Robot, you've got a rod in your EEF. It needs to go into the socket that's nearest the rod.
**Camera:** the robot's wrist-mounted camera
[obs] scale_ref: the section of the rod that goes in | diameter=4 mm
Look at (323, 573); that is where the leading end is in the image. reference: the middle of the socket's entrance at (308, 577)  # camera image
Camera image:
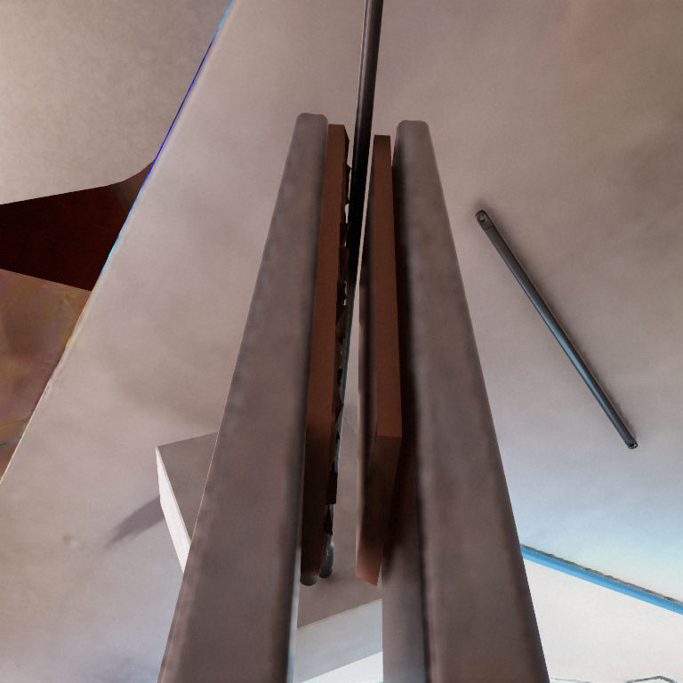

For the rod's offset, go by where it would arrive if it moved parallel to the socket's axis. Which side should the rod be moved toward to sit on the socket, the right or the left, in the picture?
left

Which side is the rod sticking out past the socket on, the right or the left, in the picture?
right

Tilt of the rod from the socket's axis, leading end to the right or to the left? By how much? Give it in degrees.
right, 1°

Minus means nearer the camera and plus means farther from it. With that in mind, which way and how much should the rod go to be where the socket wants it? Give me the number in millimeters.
-1.5 mm

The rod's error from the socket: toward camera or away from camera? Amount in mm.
Away from camera, 1.5 mm.

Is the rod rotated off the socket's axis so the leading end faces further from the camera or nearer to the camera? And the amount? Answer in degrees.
further, 10°

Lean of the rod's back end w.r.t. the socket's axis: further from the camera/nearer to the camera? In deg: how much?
nearer, 10°
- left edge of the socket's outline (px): (298, 576)
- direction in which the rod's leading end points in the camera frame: [-0.06, 0.69, 0.72]
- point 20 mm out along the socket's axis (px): (313, 520)

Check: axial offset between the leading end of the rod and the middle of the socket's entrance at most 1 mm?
yes
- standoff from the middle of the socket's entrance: 0.0 mm
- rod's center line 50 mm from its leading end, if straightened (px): (341, 414)
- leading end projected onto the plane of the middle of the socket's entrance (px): (323, 573)
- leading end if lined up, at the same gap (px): (308, 577)
